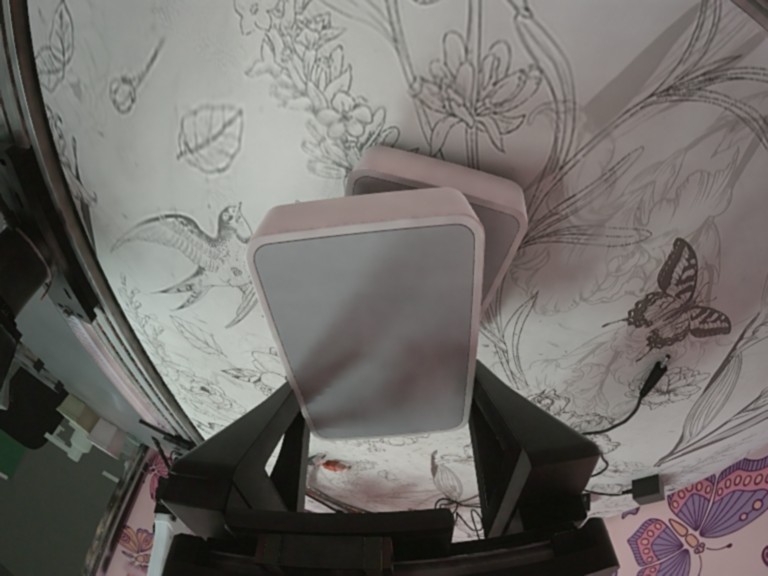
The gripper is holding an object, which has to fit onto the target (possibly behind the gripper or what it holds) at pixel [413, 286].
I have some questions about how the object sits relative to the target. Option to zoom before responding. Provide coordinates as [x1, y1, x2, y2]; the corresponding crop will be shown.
[150, 0, 590, 440]
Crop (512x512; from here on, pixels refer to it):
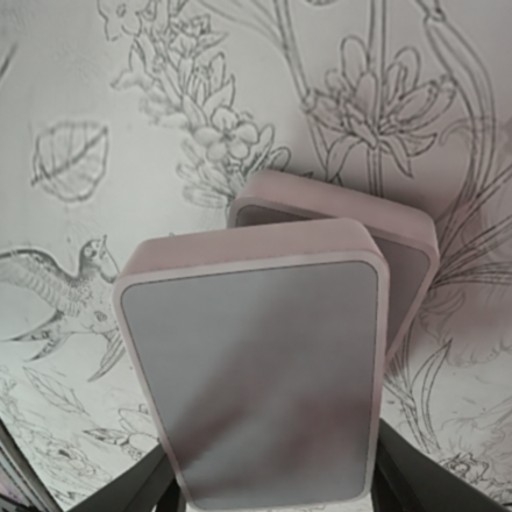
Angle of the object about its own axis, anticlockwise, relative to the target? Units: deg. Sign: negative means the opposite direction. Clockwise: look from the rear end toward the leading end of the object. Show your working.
Across its leading end, its midline runs from (165,377) to (365,359)
Matched to the target, that would run from (162,356) to (361,379)
So it's rolled about 15° anticlockwise
Answer: 15
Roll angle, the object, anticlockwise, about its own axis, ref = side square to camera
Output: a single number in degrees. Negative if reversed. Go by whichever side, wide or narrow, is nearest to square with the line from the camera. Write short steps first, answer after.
Across its leading end, its midline runs from (165,377) to (365,359)
Square to the camera, that would run from (164,370) to (365,366)
So it's rolled about 5° anticlockwise
Answer: 5
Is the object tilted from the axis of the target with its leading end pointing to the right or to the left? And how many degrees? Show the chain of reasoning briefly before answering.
Leading end at (264,369)
20 mm back along its center line: (265,412)
If it were straight, that would be at (249,419)
The difference has a component of 14.6 px to the right
At about 3.41 px/mm, that's 14.6 / 3.41 = 4.3 mm
Its rear end leans asin(4.3 / 20) = 12° that way, so its leading end points to the left
Answer: Left, 12°
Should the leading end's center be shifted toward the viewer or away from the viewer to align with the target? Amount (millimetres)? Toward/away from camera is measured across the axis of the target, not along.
Away, 2.8 mm
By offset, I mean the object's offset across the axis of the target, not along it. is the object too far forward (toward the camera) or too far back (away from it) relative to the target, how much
too far forward, 2.8 mm
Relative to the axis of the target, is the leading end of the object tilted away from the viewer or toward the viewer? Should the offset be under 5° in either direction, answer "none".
Away
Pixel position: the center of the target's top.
(306,332)
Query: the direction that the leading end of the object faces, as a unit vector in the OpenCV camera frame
[-0.03, -0.57, 0.82]
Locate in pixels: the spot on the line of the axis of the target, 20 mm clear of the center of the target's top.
(296,374)
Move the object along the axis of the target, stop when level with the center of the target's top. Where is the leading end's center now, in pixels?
(279,319)
